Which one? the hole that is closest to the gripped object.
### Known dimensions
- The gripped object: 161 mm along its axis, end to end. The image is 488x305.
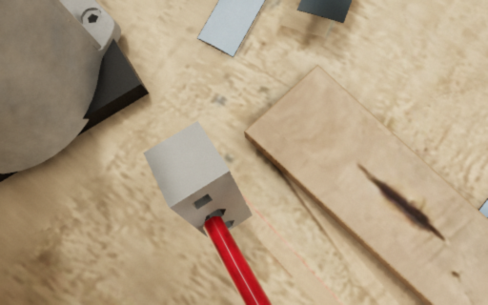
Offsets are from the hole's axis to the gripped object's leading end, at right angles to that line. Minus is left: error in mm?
-3 mm
